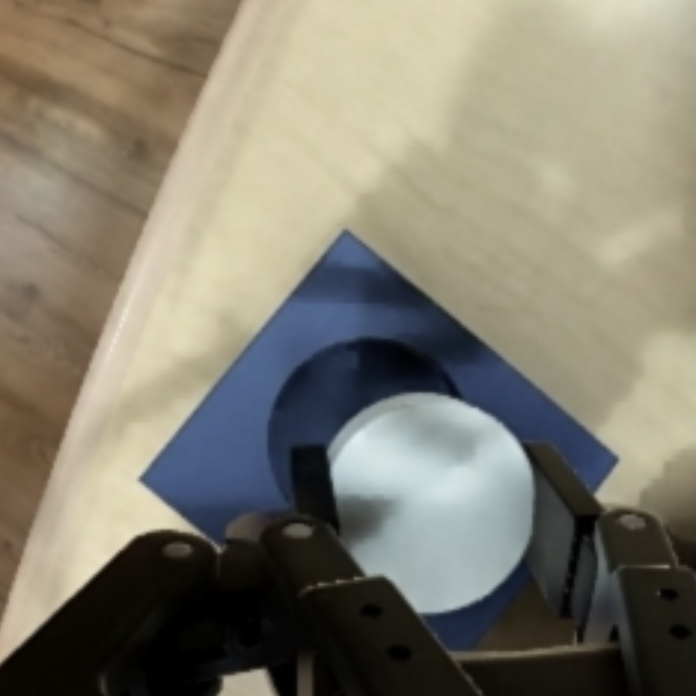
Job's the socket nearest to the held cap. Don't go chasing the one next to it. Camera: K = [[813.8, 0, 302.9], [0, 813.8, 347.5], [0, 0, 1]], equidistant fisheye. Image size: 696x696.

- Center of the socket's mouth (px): x=370, y=439
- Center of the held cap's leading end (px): x=418, y=493
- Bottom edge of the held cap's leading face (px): x=415, y=590
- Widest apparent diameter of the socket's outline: 205 px
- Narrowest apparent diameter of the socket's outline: 202 px
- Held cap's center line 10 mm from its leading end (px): x=426, y=503
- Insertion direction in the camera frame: [-0.03, 0.08, 1.00]

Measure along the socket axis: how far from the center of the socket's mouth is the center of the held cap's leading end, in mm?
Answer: Can't tell exactly when looking along the axis: roughly 0 to 17 mm. A look from the side would settle it.
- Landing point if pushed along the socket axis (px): x=414, y=491
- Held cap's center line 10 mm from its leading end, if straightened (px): x=426, y=498

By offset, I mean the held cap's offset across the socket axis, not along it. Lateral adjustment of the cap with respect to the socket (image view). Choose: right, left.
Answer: Left

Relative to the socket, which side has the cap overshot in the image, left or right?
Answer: Right

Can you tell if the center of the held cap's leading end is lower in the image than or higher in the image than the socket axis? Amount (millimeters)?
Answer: 11.7 mm lower

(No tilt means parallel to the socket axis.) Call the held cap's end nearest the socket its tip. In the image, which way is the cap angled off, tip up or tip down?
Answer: Tip up

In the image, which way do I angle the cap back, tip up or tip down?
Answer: Tip down
